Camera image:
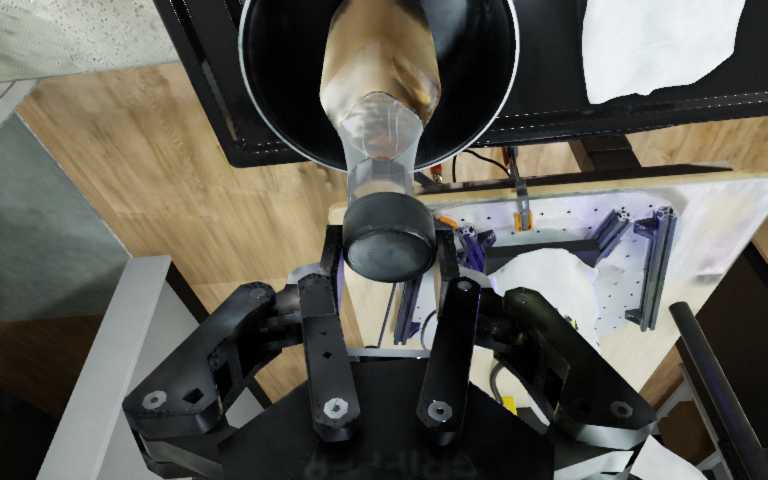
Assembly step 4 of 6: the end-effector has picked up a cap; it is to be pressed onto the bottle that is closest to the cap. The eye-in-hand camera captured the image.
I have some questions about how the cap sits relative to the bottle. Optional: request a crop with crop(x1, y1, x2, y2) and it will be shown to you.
crop(260, 70, 470, 280)
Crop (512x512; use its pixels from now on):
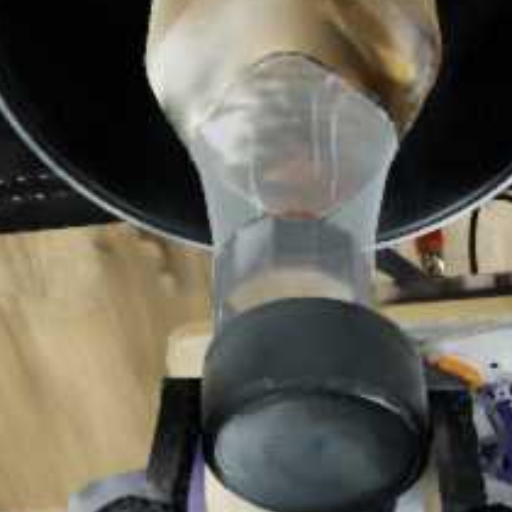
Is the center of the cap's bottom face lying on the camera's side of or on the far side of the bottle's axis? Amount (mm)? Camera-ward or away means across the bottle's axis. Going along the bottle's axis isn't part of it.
20.1 mm to the camera's side
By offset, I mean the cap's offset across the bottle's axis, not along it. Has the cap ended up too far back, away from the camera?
No
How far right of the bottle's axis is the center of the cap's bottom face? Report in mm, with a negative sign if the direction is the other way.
3.9
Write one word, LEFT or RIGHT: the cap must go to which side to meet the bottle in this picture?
LEFT
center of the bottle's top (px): (292, 326)
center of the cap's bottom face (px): (313, 372)
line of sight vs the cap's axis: 47.8°
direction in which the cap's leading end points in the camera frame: [-0.01, -0.76, 0.64]
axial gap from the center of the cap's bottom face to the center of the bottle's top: 32.2 mm
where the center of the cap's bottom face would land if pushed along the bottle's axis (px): (310, 253)
